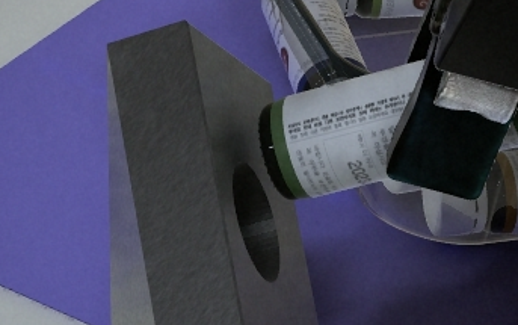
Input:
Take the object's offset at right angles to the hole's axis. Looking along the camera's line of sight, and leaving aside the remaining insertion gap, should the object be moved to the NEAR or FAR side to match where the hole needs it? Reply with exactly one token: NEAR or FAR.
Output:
NEAR
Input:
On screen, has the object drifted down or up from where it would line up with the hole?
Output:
Up
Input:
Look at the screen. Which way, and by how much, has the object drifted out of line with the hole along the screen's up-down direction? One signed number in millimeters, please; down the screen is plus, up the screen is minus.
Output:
-14.0 mm
